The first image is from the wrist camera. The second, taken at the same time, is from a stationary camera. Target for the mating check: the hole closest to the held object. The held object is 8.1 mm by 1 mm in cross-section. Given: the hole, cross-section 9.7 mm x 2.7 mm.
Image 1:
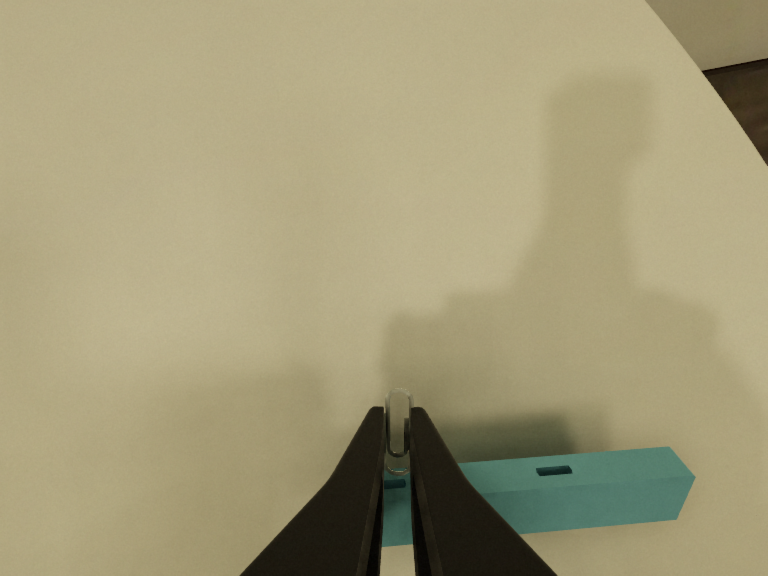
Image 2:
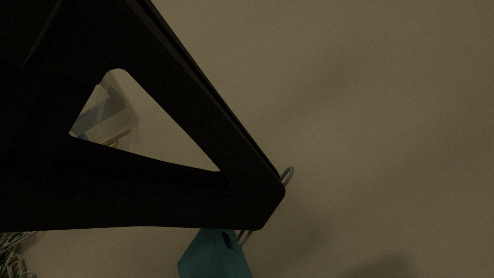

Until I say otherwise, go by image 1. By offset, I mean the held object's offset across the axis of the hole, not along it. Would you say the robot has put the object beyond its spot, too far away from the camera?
Yes
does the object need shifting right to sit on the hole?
no
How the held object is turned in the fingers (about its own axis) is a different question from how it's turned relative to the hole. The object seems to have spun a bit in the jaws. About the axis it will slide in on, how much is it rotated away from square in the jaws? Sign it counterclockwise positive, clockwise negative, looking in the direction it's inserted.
-5°
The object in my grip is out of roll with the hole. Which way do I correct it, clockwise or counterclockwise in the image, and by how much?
Counterclockwise, by 11°.
